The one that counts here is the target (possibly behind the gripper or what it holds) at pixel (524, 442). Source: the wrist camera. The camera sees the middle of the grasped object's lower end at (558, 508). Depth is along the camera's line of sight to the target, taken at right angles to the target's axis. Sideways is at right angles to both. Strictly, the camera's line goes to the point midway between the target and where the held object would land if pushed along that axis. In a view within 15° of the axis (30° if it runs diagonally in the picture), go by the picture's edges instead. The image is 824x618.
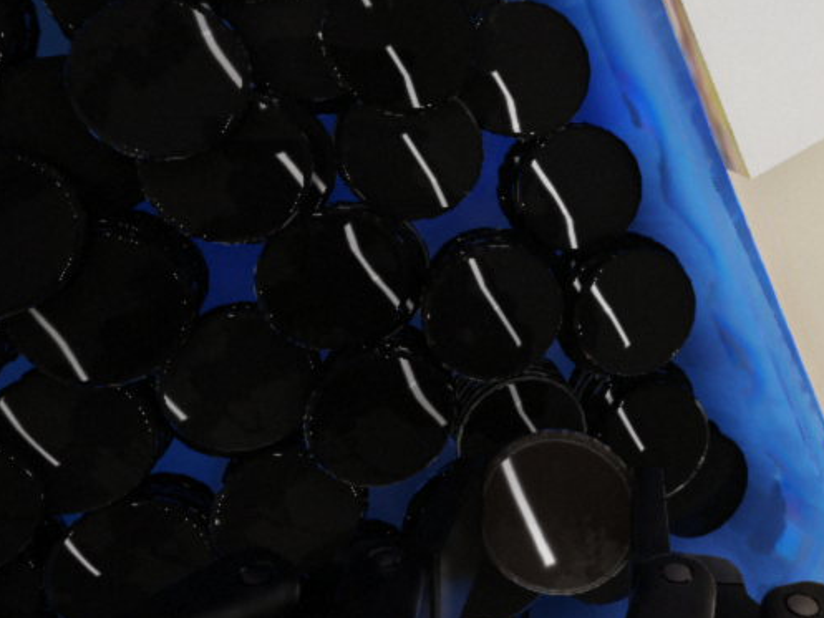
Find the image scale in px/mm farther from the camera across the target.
3.3
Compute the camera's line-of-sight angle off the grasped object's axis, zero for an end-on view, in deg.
28
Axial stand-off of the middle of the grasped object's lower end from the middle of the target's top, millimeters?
35.2 mm
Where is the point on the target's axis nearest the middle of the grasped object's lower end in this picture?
(558, 515)
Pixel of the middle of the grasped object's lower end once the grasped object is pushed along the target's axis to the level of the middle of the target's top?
(524, 436)
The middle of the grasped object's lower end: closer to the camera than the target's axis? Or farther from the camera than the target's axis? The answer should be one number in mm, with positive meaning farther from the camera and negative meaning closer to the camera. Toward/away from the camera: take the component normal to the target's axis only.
-1.6
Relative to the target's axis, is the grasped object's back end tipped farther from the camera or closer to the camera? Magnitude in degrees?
14° closer
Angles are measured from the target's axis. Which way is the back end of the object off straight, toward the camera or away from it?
Toward the camera, by 14°.
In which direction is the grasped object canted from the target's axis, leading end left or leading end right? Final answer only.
right
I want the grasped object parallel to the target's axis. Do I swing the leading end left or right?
left
